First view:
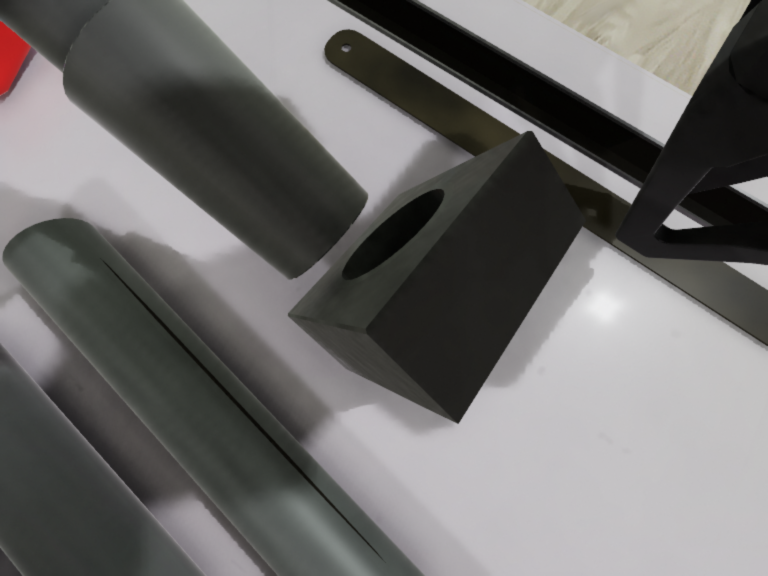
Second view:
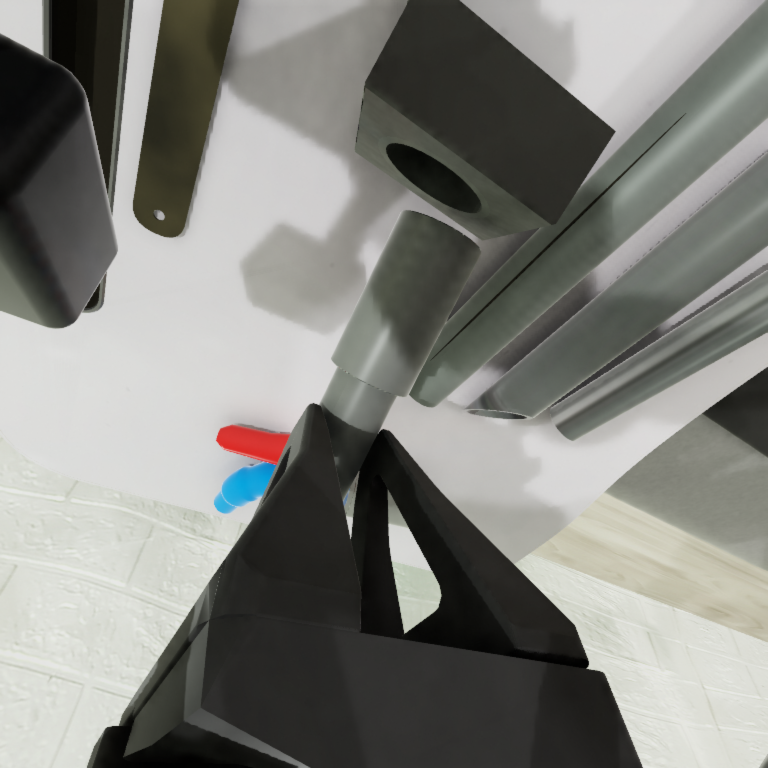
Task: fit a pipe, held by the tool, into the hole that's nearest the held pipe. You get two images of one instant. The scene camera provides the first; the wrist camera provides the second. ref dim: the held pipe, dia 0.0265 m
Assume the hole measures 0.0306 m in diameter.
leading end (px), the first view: (327, 235)
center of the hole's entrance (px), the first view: (390, 233)
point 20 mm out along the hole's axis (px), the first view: (331, 164)
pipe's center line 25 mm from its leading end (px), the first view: (235, 151)
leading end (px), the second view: (441, 233)
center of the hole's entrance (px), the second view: (433, 180)
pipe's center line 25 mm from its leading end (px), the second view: (402, 310)
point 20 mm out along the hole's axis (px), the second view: (395, 245)
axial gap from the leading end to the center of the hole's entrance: 9.3 mm
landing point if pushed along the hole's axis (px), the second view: (458, 204)
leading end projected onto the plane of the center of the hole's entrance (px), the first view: (354, 265)
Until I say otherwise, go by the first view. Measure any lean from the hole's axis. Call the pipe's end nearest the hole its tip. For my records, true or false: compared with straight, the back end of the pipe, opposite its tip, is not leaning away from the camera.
True
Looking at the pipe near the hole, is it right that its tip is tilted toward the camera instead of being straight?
No
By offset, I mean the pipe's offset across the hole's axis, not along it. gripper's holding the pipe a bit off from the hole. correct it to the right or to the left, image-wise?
to the right
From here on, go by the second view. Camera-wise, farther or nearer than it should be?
Farther
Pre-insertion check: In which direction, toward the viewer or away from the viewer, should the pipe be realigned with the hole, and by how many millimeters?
Toward the viewer, 6.1 mm
